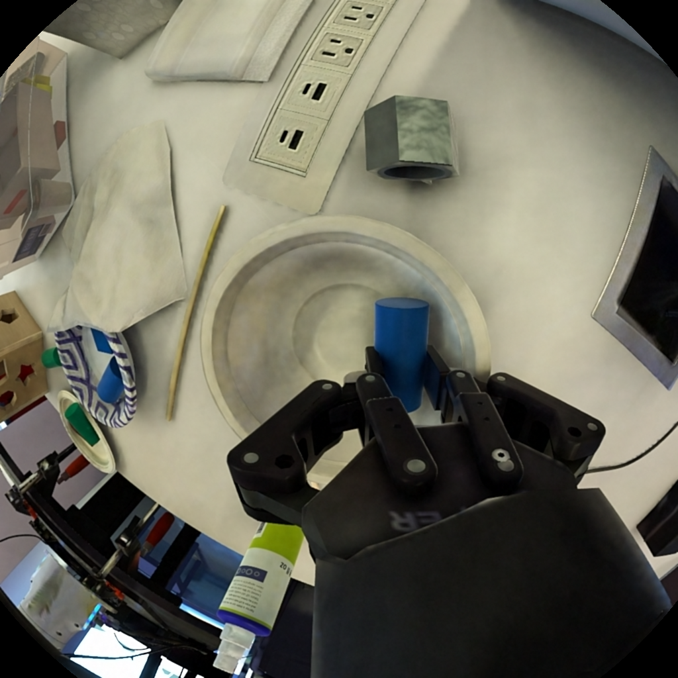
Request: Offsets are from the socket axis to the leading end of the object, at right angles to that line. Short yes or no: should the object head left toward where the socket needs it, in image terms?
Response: No
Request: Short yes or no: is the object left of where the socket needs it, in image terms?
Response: Yes
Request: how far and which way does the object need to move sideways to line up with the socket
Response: 6.7 mm right
